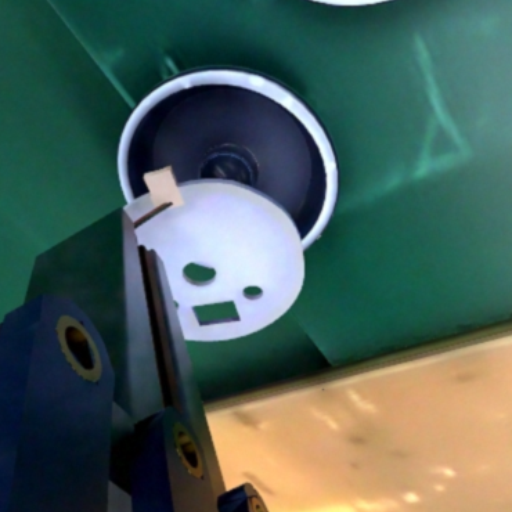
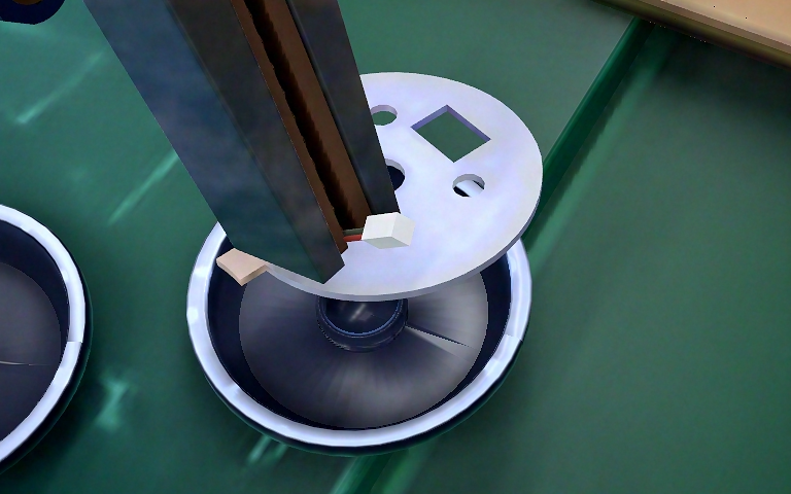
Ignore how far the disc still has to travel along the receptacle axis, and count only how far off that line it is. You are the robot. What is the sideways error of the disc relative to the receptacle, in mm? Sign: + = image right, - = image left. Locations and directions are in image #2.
+6.1 mm

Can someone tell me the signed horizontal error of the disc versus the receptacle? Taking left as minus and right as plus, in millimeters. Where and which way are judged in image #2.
+6.1 mm

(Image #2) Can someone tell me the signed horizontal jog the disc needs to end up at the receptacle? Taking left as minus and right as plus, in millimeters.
-6.1 mm

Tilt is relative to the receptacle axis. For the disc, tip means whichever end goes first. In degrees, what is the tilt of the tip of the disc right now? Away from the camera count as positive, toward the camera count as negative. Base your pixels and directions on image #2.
-9°

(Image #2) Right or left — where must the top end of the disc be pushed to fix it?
It must be pushed to the left.

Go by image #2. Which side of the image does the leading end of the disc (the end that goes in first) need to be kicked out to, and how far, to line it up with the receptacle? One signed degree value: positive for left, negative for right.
-2°

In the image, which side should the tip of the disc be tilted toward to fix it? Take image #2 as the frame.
Right
